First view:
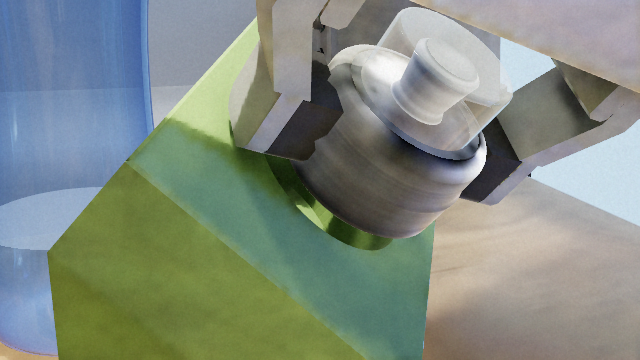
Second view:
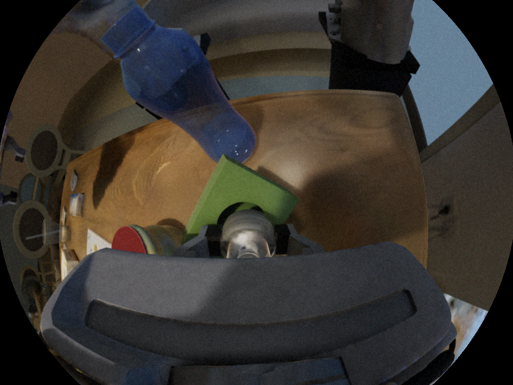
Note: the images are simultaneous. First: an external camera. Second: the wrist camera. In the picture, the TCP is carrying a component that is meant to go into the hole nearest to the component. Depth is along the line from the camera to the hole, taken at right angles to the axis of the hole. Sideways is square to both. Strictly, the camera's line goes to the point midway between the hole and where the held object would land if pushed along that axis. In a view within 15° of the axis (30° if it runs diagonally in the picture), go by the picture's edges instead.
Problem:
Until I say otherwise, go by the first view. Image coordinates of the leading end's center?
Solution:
(359, 171)
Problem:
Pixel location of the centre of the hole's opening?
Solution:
(331, 174)
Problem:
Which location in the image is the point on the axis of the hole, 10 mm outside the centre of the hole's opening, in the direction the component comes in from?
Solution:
(360, 148)
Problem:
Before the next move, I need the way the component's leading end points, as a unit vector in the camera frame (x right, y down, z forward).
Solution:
[-0.49, 0.64, 0.59]
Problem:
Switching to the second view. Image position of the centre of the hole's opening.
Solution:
(242, 225)
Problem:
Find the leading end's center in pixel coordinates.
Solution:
(247, 230)
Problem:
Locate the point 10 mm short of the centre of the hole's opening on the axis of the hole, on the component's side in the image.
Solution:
(244, 232)
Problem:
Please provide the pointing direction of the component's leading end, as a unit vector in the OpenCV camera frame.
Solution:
[-0.06, -0.35, 0.93]
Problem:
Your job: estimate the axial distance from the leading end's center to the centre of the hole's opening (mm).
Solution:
6
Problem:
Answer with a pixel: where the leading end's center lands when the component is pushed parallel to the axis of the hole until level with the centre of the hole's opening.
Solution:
(246, 227)
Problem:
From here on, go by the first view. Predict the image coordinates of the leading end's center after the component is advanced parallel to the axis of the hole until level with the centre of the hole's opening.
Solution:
(343, 186)
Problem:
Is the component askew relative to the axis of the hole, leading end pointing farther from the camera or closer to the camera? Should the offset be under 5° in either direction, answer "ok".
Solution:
farther
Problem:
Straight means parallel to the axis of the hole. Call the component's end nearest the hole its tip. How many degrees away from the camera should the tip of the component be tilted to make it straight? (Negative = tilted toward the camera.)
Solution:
-8°
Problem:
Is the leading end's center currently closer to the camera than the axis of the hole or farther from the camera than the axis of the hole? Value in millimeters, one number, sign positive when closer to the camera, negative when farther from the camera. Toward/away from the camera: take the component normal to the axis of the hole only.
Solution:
-1
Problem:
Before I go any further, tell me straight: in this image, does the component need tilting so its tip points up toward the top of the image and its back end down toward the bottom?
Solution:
Yes
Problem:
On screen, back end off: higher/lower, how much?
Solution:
Higher, 8°
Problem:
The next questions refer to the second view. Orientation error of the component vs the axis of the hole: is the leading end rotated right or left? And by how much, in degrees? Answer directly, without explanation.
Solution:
11° right
